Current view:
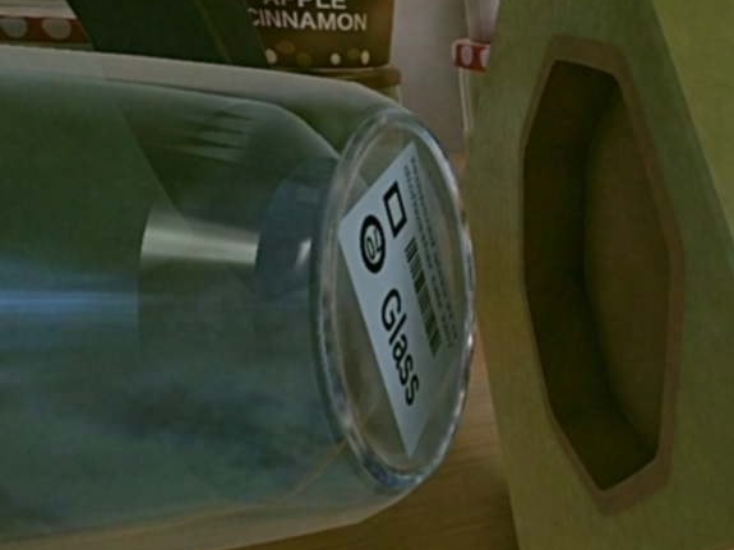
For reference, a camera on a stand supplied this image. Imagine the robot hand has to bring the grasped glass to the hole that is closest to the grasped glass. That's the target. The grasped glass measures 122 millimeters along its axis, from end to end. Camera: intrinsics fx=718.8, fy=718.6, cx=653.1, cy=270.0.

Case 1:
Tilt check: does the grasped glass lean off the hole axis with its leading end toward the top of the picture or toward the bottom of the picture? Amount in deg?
Down, 3°

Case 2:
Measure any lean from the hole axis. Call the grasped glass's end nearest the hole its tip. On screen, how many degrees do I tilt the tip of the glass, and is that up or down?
3°, up

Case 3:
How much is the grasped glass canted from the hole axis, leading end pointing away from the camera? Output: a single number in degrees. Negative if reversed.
-27

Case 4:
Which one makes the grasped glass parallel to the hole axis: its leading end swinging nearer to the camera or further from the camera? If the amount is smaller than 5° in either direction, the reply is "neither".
Further

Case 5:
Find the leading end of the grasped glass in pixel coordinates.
[423, 293]

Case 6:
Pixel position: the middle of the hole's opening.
[577, 275]

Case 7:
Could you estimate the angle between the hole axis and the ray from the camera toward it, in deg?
72°

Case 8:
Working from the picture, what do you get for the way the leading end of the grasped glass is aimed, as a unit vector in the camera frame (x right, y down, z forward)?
[1.00, -0.04, -0.05]

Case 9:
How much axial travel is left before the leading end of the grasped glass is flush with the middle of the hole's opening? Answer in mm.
20.6 mm

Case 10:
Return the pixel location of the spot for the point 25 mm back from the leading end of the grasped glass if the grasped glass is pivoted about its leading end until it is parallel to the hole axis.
[194, 317]

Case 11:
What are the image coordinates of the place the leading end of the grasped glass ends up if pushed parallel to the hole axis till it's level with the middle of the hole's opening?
[576, 278]

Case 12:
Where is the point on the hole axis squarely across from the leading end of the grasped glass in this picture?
[423, 290]
